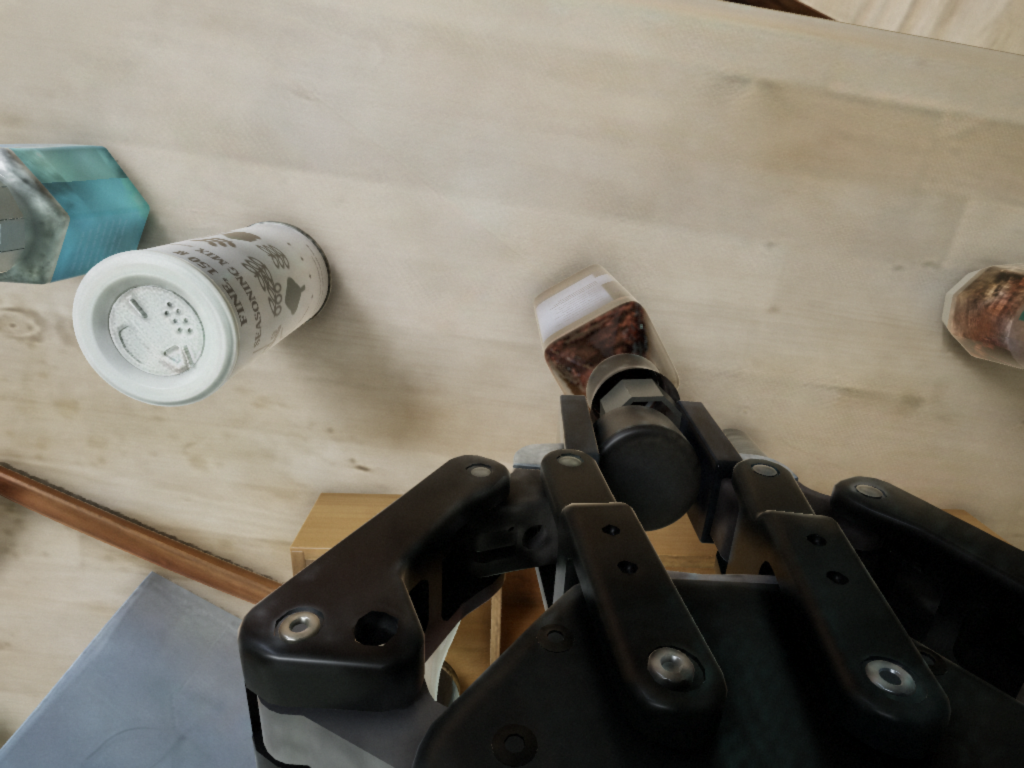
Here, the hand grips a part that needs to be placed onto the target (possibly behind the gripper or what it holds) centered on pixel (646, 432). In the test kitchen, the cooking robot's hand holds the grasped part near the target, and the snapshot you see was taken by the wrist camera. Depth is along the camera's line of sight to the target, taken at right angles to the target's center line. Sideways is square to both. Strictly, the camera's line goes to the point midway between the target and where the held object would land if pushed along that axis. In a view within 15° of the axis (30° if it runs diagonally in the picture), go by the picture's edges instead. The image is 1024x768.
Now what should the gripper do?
Swing the part's rear end 5° away from the camera, pivoting on its leading end. Move the part 6 mm right and 2 mm toward the camera. Then slide it straight on.

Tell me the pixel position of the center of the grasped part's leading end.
(631, 453)

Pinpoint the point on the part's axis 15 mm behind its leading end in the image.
(643, 475)

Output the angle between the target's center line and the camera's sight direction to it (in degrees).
27°

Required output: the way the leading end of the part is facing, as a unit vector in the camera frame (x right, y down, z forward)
[0.01, -0.25, 0.97]

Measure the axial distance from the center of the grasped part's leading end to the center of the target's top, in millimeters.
3 mm

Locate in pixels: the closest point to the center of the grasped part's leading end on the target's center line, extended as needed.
(649, 437)

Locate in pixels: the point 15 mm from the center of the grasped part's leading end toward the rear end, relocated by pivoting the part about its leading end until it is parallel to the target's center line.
(644, 480)

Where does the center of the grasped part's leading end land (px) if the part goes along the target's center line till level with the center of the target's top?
(629, 447)
